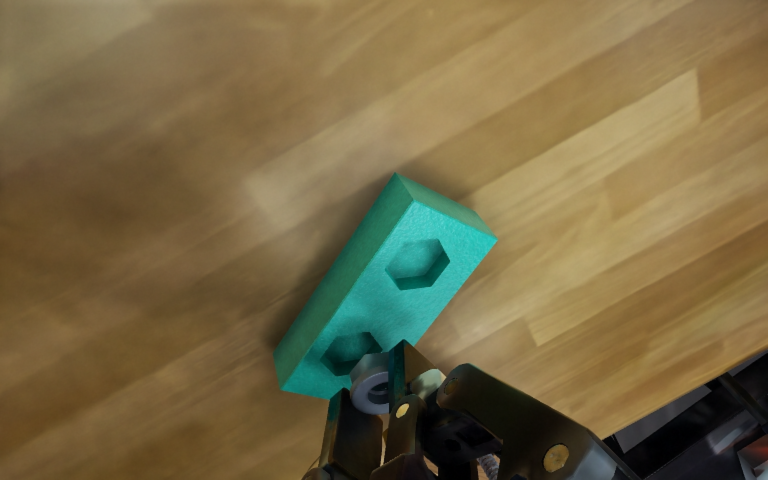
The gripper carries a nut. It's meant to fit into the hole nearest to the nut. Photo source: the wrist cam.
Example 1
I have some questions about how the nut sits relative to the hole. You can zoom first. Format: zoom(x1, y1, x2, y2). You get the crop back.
zoom(260, 260, 450, 450)
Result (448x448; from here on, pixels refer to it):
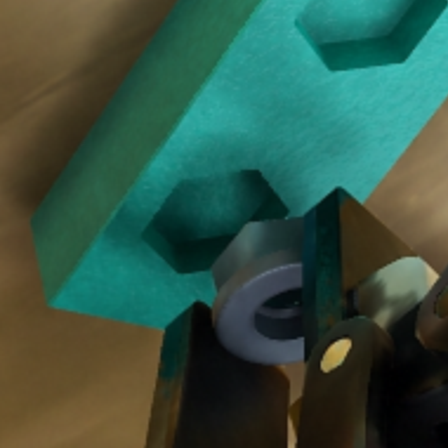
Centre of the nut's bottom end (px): (275, 257)
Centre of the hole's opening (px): (216, 223)
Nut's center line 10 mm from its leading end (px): (289, 306)
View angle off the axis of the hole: 48°
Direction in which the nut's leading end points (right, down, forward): [-0.22, -0.58, 0.79]

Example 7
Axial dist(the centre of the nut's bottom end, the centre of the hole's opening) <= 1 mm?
No
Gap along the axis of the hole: 7.8 mm
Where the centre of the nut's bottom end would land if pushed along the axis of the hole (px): (261, 223)
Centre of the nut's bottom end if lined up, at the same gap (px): (228, 258)

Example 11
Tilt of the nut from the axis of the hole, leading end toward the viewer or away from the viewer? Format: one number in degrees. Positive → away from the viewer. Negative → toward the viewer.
0

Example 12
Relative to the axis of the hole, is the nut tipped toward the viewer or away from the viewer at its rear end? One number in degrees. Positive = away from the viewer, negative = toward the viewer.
0

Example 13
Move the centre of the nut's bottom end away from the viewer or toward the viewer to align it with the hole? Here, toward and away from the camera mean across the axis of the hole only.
Toward

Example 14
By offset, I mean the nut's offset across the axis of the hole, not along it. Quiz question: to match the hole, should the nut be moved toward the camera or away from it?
Toward it

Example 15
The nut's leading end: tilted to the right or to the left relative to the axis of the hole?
Right

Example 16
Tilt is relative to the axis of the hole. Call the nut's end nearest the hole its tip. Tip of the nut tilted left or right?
Right

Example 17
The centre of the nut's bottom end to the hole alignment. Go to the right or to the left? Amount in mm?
Left, 7.0 mm
